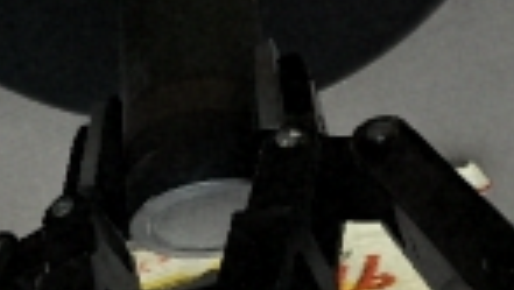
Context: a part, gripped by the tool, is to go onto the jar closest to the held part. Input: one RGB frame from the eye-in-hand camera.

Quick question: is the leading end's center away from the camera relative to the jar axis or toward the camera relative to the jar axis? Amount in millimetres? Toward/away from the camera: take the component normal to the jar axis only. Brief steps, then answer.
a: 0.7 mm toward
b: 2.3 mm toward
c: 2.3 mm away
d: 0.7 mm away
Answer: Leading end at [205, 179], jar at [203, 160]
Gap along the axis ≈ 4.0 mm
Pushed straight on, it lands at [204, 166]
Its miss has a component of 5.4 px away from the camera
Scale that way ≈ 2.32 px/mm
Offset = 5.4 / 2.32 = 2.3 mm
Answer: c
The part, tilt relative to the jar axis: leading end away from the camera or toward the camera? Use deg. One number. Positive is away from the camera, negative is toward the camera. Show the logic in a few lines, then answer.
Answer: Leading end at [205, 179]
10 mm back along its center line: [211, 214]
If it were straight, that would be at [209, 212]
The difference has a component of 2.0 px away from the camera
At about 2.17 px/mm, that's 2.0 / 2.17 = 0.9 mm
Its back end leans asin(0.9 / 10) = 5° that way, so its leading end points toward the camera
Answer: -5
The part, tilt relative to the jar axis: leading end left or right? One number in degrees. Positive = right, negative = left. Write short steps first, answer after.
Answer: Leading end at [205, 179]
10 mm back along its center line: [211, 214]
If it were straight, that would be at [209, 212]
The difference has a component of 1.6 px right
At about 4.08 px/mm, that's 1.6 / 4.08 = 0.4 mm
Its back end leans asin(0.4 / 10) = 2° that way, so its leading end points left
Answer: -2
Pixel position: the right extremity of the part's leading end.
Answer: [285, 167]
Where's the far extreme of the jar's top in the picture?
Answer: [208, 204]
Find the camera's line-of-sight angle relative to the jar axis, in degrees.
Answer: 54
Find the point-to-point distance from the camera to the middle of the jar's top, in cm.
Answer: 18.5 cm
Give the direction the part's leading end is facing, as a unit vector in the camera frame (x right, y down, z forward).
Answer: [-0.12, -0.87, 0.48]
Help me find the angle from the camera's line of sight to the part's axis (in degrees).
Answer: 60
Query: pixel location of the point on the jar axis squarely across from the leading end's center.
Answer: [205, 173]
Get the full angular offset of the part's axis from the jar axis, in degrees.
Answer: 6
